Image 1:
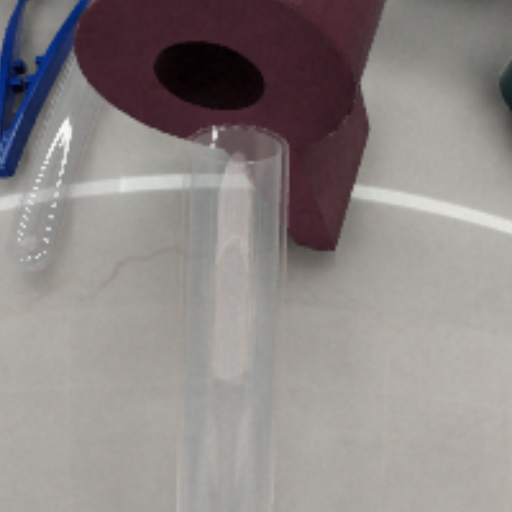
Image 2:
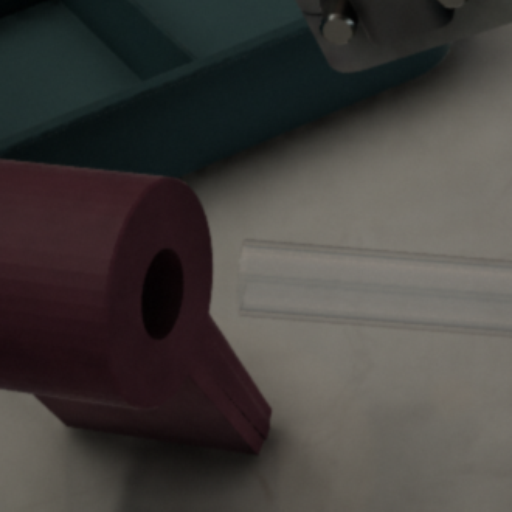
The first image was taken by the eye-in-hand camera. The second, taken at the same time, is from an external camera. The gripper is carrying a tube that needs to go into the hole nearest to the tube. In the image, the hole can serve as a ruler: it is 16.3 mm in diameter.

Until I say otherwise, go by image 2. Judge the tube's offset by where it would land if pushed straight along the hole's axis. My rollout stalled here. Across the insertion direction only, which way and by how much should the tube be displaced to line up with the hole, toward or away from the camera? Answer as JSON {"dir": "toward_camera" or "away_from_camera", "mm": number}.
{"dir": "toward_camera", "mm": 6}

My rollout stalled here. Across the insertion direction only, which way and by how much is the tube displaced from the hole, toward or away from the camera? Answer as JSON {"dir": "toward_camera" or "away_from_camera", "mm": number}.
{"dir": "away_from_camera", "mm": 6}

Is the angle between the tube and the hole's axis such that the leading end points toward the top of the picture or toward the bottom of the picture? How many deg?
2° down

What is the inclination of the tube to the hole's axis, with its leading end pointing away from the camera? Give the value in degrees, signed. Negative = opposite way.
-17

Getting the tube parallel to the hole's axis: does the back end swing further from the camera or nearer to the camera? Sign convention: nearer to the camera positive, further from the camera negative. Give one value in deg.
17
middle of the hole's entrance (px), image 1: (208, 78)
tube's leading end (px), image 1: (236, 145)
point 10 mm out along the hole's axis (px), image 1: (186, 123)
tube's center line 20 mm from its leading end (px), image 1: (232, 278)
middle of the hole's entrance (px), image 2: (162, 294)
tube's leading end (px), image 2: (241, 277)
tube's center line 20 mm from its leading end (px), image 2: (354, 286)
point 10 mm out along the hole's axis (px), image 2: (214, 300)
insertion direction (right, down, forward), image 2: [-0.93, -0.10, 0.35]
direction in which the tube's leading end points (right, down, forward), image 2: [-1.00, -0.08, 0.06]
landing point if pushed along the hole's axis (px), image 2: (180, 270)
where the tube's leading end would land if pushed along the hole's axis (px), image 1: (260, 89)
